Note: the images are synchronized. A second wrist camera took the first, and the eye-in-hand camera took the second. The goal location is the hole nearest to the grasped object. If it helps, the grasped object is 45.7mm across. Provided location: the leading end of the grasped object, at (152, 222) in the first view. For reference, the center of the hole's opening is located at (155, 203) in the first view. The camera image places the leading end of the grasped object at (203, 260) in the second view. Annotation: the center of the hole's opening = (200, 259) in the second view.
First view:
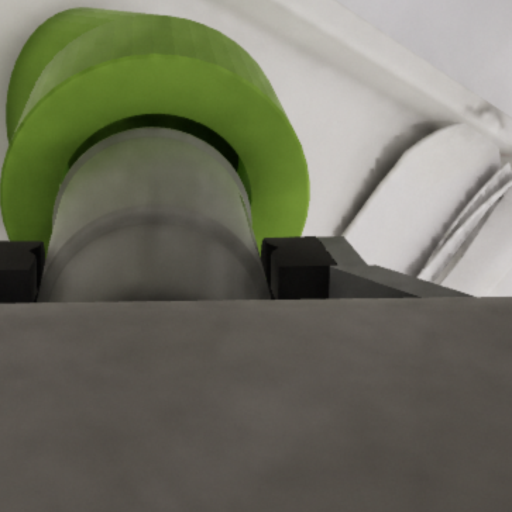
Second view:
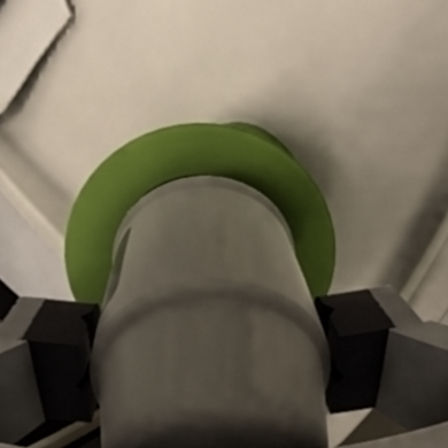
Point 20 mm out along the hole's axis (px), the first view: (156, 248)
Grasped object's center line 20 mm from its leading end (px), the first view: (152, 253)
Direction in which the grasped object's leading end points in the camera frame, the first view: [0.00, -0.16, 0.99]
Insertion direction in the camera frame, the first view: [-0.01, -0.36, 0.93]
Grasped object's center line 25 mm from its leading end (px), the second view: (206, 308)
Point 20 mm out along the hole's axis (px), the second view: (201, 278)
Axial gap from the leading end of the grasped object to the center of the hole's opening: 6.9 mm
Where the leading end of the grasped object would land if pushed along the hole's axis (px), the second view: (203, 254)
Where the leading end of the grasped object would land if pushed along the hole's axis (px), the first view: (151, 208)
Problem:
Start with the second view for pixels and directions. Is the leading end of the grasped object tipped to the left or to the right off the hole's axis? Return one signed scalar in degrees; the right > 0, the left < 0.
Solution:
-1
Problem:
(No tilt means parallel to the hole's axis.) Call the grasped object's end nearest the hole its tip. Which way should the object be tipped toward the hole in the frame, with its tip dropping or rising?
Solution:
dropping
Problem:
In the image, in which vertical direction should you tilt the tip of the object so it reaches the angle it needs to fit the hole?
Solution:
Down
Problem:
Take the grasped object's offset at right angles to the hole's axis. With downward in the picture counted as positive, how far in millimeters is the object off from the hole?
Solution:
-1.4 mm
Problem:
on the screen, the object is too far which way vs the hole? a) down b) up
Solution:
b
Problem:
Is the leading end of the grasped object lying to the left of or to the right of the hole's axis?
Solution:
Right
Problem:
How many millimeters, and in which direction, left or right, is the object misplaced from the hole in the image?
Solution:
0.8 mm, right
